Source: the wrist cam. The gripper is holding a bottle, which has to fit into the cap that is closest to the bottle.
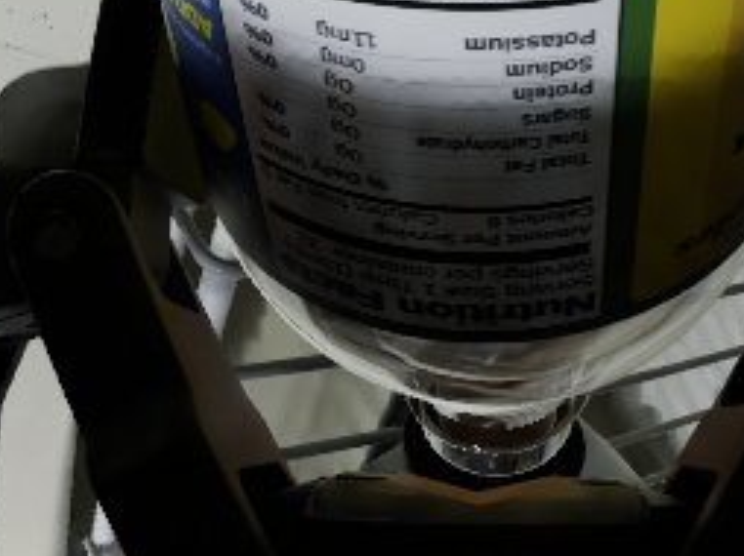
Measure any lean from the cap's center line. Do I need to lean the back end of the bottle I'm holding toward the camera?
No.
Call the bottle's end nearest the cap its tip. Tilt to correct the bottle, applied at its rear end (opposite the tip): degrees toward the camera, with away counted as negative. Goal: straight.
-7°
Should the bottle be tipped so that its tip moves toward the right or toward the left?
Its tip should move toward the left.
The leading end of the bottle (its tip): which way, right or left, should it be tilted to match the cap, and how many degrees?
Left, 6°
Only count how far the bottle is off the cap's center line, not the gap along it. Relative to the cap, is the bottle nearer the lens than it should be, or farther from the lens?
Farther
